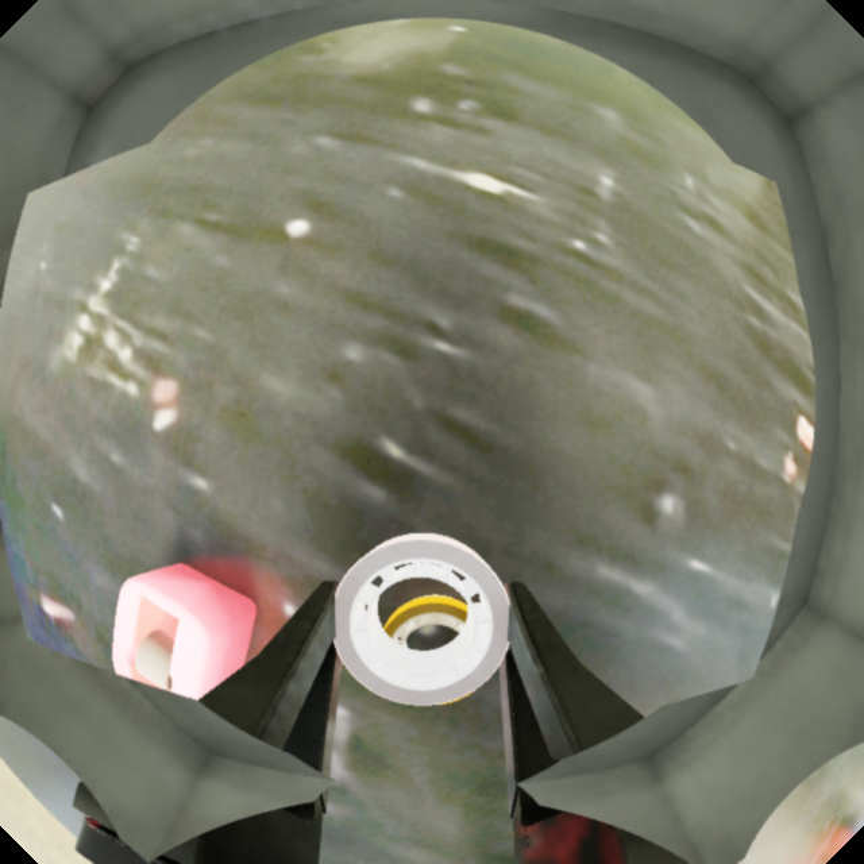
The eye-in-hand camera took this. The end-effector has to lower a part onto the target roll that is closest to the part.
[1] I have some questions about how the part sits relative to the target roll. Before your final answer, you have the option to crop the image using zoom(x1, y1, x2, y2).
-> zoom(250, 370, 680, 800)
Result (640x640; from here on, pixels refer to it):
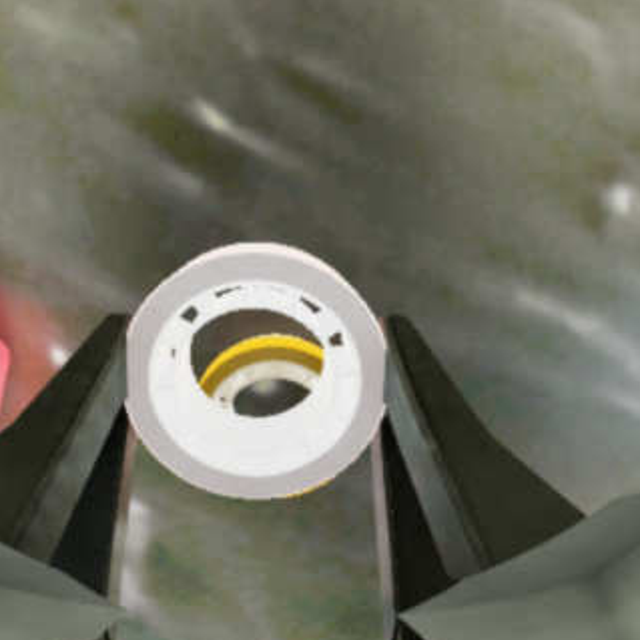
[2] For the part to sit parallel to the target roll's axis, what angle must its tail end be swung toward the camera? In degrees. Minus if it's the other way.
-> 2
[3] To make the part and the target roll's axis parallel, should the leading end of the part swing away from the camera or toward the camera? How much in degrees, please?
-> 2° away
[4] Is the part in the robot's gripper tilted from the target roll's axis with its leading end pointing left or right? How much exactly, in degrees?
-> 1° left
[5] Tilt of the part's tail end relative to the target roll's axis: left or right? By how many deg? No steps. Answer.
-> 1° right
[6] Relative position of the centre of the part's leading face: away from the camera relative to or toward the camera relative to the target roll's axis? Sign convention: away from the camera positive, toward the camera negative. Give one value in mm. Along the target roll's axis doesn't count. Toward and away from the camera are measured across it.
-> -26.0
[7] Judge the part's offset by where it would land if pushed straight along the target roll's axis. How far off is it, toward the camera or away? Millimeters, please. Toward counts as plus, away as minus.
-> +26.0 mm
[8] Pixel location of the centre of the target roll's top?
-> (275, 425)
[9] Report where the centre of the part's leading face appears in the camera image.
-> (256, 356)
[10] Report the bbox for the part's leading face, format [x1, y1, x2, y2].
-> [142, 242, 373, 459]
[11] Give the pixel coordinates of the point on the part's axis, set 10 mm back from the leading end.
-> (255, 370)
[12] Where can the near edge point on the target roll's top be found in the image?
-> (280, 344)
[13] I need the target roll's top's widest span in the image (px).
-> 172
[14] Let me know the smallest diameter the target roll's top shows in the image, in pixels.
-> 153
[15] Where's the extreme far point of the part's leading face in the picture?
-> (249, 459)
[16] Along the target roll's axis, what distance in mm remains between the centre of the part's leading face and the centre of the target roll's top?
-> 33.3 mm
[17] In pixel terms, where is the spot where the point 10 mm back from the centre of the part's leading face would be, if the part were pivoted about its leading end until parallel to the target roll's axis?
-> (254, 369)
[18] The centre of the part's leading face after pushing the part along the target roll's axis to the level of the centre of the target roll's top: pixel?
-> (262, 325)
